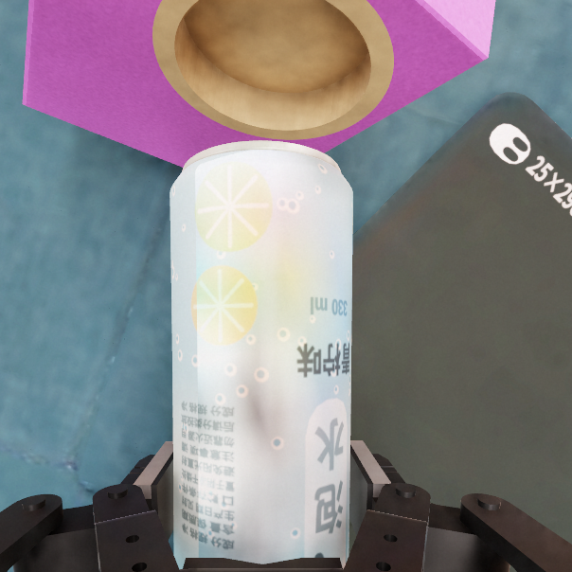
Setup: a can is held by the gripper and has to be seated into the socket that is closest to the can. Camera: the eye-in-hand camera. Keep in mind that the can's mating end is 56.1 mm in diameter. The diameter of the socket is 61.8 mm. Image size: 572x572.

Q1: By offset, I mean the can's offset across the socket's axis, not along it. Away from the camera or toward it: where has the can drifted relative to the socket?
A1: Toward it
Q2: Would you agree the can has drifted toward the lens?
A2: Yes
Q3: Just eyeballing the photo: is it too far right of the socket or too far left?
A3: It's too far right.
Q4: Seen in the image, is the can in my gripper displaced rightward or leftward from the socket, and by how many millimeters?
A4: Rightward, 1.1 mm
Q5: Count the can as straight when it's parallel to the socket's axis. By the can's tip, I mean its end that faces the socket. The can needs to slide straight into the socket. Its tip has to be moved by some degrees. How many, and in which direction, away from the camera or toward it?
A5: 4 degrees, away from the camera.
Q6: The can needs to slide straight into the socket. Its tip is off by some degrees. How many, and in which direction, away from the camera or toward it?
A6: 4 degrees, toward the camera.
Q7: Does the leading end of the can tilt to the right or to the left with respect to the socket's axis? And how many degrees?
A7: 8° left
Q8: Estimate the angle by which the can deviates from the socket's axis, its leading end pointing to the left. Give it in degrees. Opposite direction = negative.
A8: 8
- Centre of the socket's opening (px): (272, 73)
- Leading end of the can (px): (261, 176)
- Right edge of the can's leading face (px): (339, 178)
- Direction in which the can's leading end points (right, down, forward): [0.01, -1.00, -0.06]
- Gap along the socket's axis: 34.4 mm
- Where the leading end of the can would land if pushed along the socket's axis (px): (276, 67)
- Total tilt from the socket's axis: 9°
